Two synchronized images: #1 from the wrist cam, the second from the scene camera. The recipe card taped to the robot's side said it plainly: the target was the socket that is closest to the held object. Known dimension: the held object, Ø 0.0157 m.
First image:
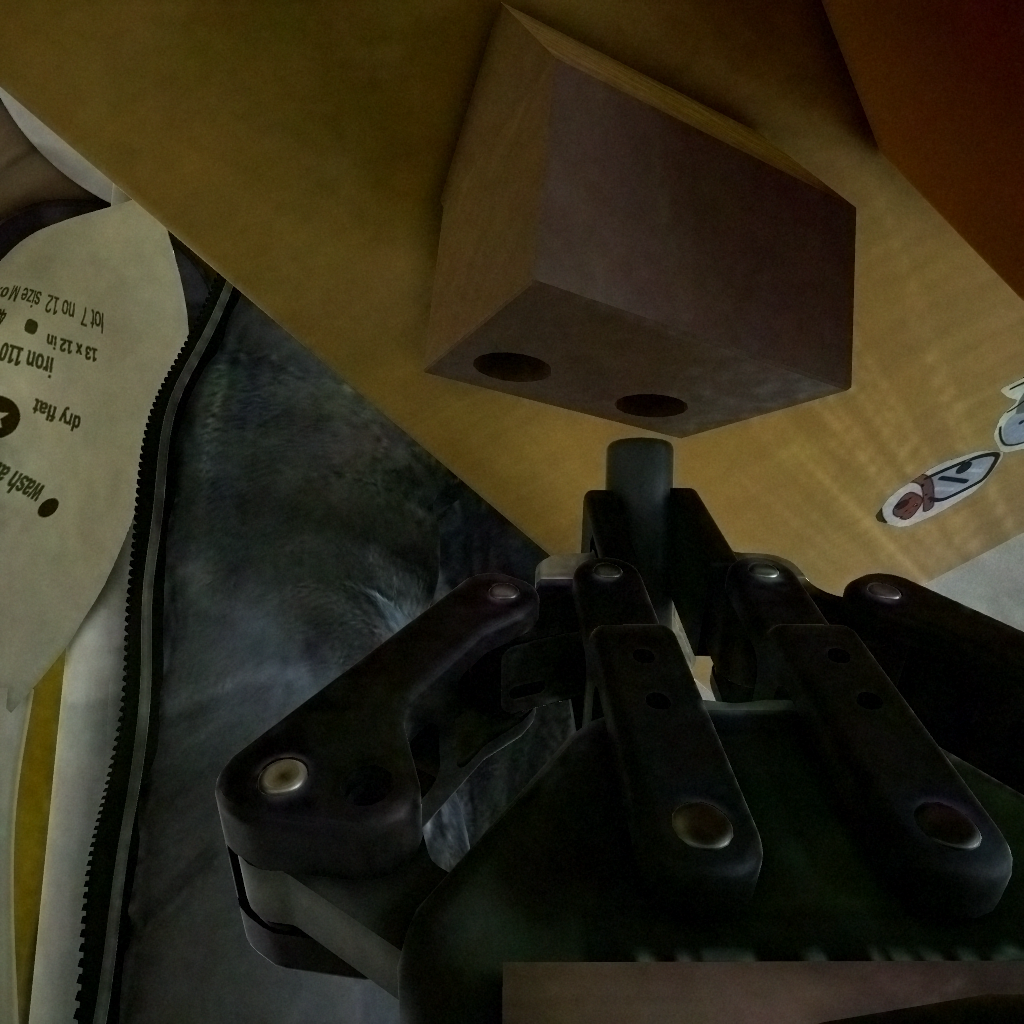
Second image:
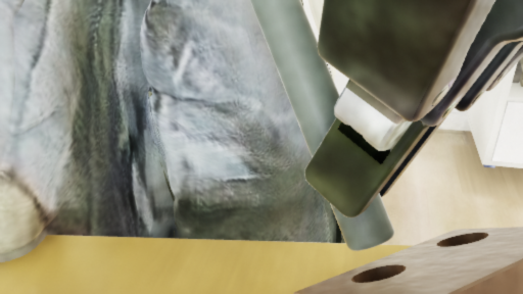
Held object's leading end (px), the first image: [640, 442]
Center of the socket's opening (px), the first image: [650, 406]
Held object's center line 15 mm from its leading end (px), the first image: [639, 505]
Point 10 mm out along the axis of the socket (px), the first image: [647, 446]
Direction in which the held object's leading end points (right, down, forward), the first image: [0.03, -0.99, 0.10]
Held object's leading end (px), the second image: [372, 243]
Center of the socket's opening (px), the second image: [378, 273]
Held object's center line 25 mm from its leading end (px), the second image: [343, 170]
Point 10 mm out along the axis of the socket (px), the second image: [368, 242]
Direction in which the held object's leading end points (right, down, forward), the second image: [0.36, 0.93, -0.10]
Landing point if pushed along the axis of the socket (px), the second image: [381, 271]
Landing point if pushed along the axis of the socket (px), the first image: [642, 405]
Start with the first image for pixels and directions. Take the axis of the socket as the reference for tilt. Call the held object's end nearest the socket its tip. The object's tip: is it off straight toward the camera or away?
Toward, by 4°.
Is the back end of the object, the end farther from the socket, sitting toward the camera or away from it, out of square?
Away from it
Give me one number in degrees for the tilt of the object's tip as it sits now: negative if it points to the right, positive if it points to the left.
+4°
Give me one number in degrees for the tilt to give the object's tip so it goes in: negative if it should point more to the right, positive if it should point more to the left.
-4°
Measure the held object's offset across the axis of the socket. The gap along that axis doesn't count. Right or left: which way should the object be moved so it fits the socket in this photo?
right
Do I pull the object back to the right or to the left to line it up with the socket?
right
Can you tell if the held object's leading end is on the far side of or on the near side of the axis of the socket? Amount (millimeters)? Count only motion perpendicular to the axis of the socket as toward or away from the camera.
0 mm
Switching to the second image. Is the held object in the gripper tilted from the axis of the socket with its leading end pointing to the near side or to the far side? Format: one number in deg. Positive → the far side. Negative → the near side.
+2
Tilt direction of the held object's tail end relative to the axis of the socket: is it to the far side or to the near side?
Near side
